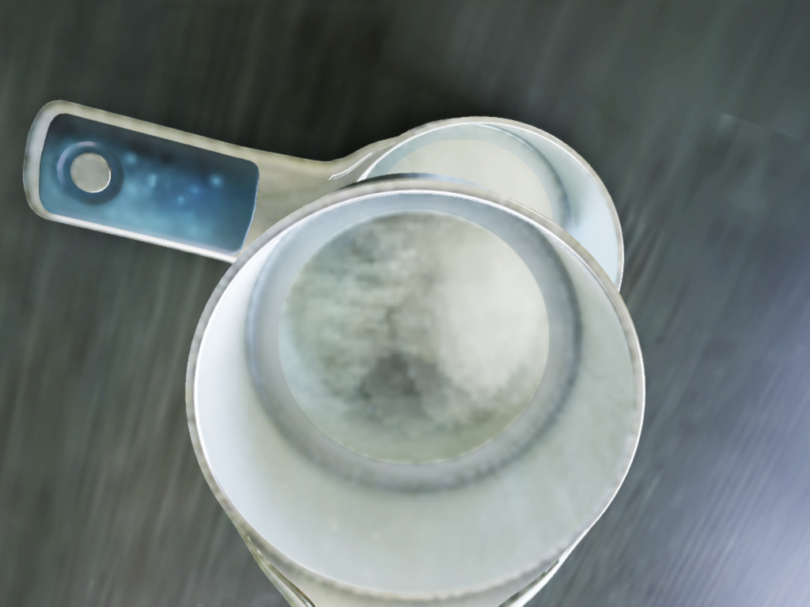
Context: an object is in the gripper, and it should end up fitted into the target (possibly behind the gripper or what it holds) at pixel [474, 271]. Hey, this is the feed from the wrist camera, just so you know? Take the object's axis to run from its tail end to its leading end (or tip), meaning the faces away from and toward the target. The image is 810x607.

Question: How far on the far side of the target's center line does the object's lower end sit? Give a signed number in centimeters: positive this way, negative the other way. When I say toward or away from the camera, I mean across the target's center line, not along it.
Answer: -1.51
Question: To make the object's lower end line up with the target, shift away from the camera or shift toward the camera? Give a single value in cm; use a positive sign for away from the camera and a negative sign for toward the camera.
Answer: 1.51
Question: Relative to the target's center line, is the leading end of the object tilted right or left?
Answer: Right
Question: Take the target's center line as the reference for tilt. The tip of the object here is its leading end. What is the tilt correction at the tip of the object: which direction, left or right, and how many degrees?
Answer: Left, 2°
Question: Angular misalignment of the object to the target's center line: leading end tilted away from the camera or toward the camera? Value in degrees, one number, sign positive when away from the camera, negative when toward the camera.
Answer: 3
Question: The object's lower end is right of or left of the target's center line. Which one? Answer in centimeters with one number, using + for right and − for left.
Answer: -1.50
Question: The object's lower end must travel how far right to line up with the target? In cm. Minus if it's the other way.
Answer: 1.50
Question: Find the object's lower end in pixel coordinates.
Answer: [413, 341]
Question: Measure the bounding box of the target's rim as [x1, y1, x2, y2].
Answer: [328, 123, 616, 401]
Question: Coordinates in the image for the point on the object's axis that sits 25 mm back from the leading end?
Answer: [415, 407]
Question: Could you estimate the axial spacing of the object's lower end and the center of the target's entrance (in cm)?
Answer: 6.81 cm
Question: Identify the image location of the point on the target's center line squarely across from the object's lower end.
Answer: [529, 395]
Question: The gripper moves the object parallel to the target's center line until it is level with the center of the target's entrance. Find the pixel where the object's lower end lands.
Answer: [395, 232]
